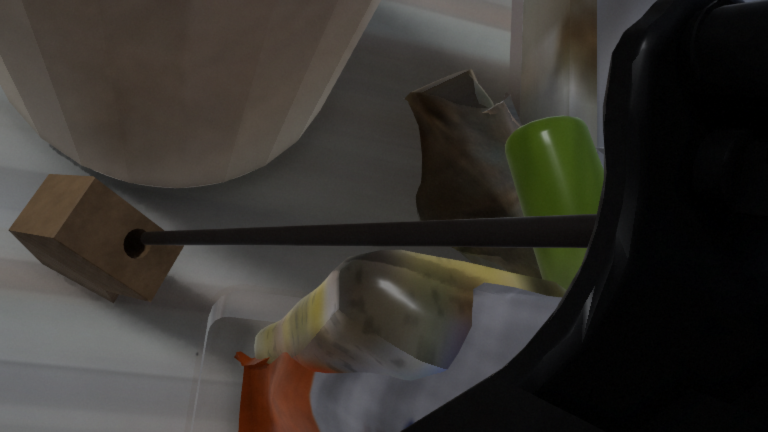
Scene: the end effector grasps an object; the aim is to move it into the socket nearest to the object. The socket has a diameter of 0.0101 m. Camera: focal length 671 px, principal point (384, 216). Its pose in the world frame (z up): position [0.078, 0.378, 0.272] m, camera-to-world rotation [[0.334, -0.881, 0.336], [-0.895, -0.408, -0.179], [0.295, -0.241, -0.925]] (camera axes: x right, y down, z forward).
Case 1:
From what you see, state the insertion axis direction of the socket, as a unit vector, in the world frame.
[0.00, 0.62, -0.79]
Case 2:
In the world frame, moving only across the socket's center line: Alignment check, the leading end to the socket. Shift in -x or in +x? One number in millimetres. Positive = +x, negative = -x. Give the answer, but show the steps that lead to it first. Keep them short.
Move down in the image ≈ 2.2 mm, along [-0.95, -0.25, -0.20]
Move away from the camera ≈ 2.7 mm, along [0.32, -0.74, -0.59]
x: 2.2 × -0.95 + 2.7 × 0.32 = -1.2 mm
Final answer: -1.2
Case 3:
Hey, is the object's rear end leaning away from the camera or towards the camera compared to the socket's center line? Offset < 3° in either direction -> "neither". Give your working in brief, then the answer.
If it were straight, the object would be seen about 33° from end-on
It's seen about 33° from end-on
Its rear end leans 33 - 33 = 0°
Final answer: neither
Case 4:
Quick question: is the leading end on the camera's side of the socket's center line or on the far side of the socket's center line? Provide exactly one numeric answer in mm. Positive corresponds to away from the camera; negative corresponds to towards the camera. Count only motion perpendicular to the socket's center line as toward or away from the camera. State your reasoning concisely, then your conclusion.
Leading end at (145, 238), socket at (137, 243)
Gap along the axis ≈ 8.3 mm
Pushed straight in, it lands at (131, 236)
Its miss has a component of 7.2 px towards the camera
Scale that way ≈ 2.69 px/mm
Offset = 7.2 / 2.69 = 2.7 mm
Final answer: -2.7
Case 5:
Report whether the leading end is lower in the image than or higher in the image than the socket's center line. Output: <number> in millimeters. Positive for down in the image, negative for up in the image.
-2.2
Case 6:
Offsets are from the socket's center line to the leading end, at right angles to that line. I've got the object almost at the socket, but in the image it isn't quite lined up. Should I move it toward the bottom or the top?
bottom
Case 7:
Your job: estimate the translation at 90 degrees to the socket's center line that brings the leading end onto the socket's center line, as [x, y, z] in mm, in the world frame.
[-1.2, -2.5, -2.0]
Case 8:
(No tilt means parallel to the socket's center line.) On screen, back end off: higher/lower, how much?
Higher, 5°
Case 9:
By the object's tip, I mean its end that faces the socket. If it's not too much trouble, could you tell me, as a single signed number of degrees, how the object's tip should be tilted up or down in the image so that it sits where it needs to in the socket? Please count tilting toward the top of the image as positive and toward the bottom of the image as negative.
+5°
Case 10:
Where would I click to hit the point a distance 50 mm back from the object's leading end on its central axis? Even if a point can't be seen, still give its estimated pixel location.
(249, 236)
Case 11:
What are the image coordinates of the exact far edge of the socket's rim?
(150, 245)
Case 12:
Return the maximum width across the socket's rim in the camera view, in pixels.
31 px
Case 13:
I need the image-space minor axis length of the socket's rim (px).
27 px
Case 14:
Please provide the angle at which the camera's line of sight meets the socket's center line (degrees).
32°
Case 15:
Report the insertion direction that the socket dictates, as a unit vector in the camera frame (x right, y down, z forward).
[-0.79, -0.06, 0.62]
